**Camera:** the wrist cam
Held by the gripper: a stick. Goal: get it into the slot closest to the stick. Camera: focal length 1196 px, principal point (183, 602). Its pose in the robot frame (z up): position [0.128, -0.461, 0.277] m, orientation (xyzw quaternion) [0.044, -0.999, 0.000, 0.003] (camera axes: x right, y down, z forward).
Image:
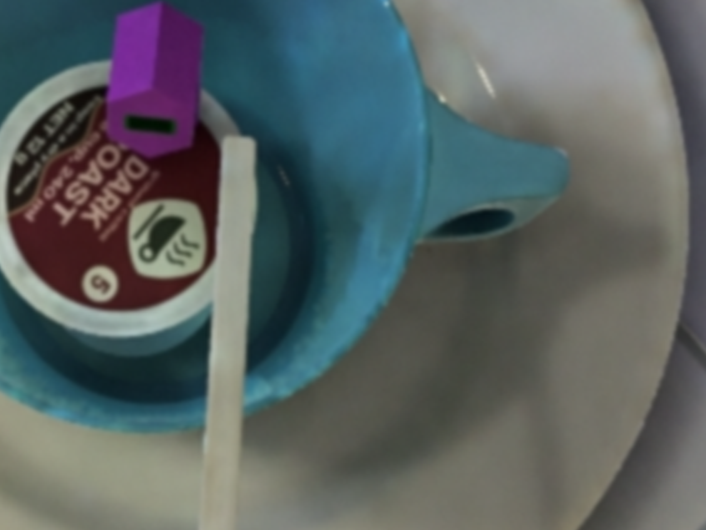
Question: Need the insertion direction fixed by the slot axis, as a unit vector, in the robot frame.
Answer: [0.00, -0.94, -0.33]
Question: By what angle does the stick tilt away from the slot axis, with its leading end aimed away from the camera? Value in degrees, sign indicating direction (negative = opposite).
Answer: -1
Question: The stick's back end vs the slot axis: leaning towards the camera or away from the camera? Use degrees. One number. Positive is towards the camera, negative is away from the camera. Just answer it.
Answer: -1
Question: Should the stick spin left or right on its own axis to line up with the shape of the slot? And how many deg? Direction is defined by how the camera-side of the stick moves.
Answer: 0°
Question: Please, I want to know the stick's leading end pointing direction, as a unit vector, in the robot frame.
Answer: [0.01, -0.95, -0.32]
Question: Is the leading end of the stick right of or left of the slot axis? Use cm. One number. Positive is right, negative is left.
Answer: 1.35
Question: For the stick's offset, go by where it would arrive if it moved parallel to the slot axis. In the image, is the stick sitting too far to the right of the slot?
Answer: Yes
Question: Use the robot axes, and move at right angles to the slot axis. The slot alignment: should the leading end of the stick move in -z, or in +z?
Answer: -z
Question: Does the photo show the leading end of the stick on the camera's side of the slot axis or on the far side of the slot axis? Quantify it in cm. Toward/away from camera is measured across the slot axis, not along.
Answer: Camera's side, 0.47 cm
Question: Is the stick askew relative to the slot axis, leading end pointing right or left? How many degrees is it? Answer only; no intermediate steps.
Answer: Left, 1°
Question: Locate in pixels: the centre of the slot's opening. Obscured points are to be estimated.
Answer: (150, 124)
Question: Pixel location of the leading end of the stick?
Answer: (239, 139)
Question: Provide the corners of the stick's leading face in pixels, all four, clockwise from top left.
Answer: (223, 135), (256, 138), (255, 144), (222, 140)
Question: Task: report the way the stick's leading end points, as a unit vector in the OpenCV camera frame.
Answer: [0.07, -0.95, 0.32]
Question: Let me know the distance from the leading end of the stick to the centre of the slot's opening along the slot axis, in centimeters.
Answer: 0.49 cm
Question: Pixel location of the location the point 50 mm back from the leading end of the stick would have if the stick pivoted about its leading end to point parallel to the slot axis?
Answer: (214, 445)
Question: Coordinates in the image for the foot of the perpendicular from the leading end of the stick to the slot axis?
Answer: (147, 151)
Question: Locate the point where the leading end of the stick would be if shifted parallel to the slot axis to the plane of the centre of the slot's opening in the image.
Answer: (241, 112)
